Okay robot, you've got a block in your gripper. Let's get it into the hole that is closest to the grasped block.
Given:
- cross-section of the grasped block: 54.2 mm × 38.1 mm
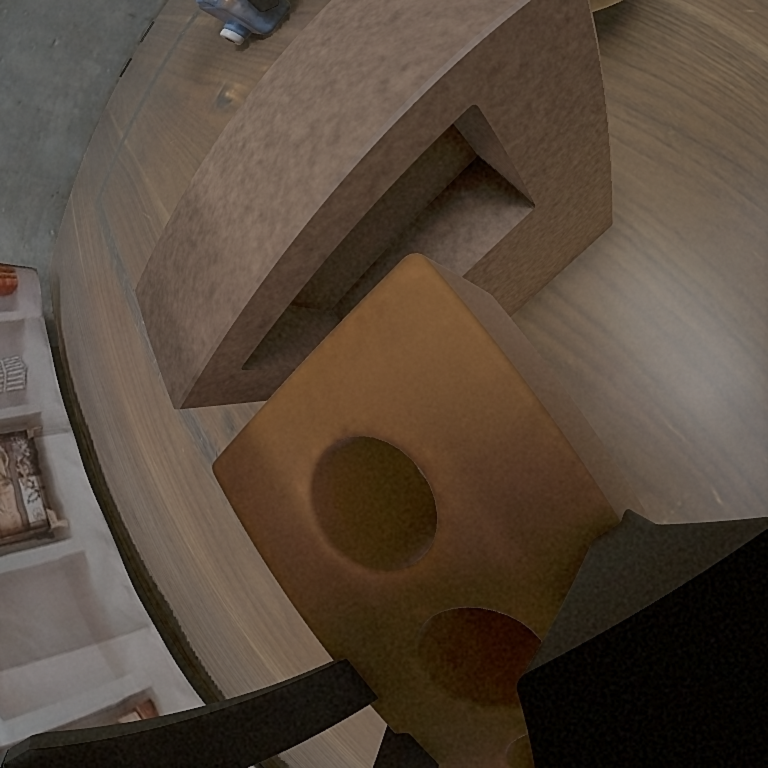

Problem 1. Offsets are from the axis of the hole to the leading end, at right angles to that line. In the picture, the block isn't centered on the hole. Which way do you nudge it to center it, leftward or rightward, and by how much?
Rightward, 18.8 mm
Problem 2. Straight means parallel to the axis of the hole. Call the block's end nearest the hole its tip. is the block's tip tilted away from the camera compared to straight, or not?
no
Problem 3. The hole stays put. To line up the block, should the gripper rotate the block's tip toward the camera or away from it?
Rotate the tip 3.6° away from the camera.
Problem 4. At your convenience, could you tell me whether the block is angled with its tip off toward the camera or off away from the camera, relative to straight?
Toward
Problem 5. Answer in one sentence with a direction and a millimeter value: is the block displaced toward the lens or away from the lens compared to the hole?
It is displaced 4.0 mm away from the lens.
